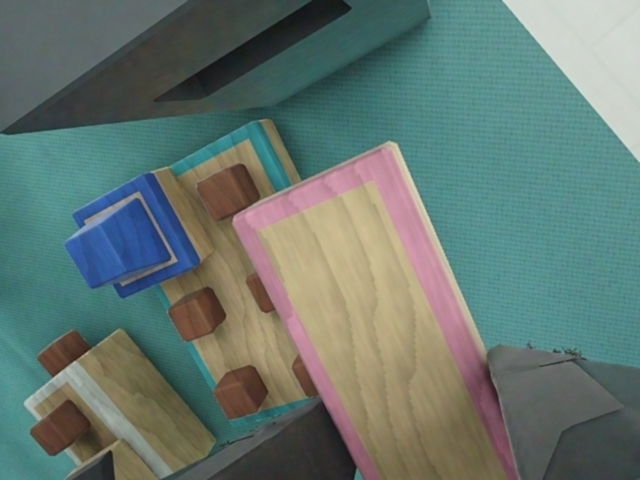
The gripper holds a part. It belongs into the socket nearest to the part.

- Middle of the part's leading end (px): [313, 177]
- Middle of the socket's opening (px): [254, 54]
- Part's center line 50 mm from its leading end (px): [418, 400]
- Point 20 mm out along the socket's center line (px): [306, 161]
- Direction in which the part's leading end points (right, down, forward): [-0.43, -0.89, -0.17]
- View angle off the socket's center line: 77°
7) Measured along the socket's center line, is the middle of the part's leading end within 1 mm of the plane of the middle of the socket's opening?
No
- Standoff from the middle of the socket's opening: 23.2 mm
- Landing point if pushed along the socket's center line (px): [255, 59]
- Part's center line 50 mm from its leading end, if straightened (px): [420, 399]
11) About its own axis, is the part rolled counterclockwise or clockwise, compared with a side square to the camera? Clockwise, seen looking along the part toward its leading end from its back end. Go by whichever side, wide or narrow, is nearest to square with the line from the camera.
Counterclockwise
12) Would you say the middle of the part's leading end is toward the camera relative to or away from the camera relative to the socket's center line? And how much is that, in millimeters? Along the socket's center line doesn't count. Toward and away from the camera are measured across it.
Away, 4.0 mm
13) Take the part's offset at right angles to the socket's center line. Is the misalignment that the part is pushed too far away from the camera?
Yes
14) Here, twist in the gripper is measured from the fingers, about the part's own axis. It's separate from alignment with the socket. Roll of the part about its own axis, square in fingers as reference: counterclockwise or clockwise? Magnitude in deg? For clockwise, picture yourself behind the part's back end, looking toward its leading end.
Clockwise, 1°
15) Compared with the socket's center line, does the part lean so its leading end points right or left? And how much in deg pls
Right, 1°
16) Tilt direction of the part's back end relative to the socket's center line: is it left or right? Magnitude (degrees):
Left, 1°
